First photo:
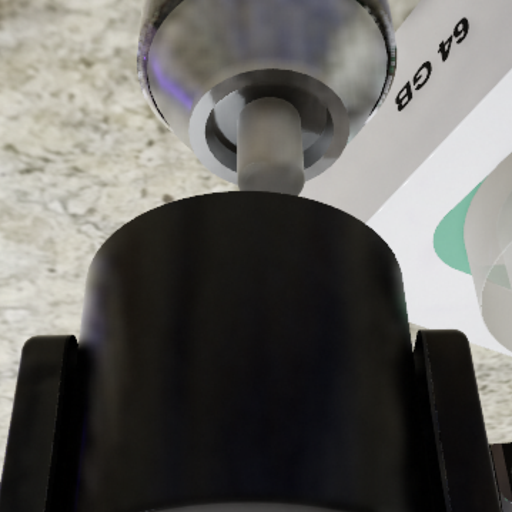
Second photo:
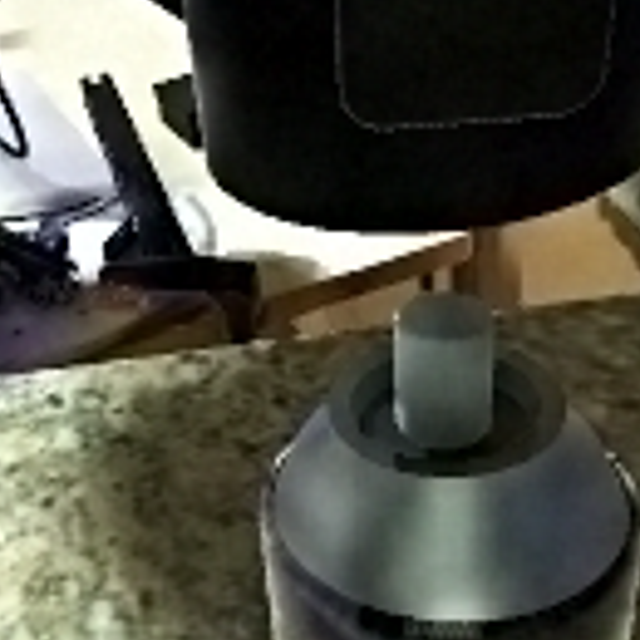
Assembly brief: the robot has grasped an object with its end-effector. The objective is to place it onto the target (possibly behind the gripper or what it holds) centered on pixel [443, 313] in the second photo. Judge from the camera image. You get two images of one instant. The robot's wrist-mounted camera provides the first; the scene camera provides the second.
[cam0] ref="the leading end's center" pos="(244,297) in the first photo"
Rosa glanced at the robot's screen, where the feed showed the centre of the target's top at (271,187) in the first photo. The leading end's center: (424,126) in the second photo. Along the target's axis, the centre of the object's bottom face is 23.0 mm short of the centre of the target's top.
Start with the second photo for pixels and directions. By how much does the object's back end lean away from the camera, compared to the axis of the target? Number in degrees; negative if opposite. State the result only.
0
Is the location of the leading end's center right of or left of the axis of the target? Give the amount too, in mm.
Left, 2.2 mm
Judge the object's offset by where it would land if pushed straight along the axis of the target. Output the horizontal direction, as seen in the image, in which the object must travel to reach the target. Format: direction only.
right
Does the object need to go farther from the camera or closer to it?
Closer to the camera, by 4.8 mm.
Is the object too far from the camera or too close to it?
Too far from the camera, by 4.8 mm.
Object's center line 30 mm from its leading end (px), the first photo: (245,465)
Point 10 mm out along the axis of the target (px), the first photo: (272,229)
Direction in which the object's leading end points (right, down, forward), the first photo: [0.00, -0.79, 0.61]
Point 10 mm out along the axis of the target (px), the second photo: (444,243)
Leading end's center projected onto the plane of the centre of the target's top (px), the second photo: (425,292)
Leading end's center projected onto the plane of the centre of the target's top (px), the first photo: (243,194)
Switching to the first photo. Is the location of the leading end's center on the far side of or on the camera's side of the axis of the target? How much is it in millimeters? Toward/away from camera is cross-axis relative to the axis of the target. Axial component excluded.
Far side, 1.7 mm
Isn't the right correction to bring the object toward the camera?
Yes
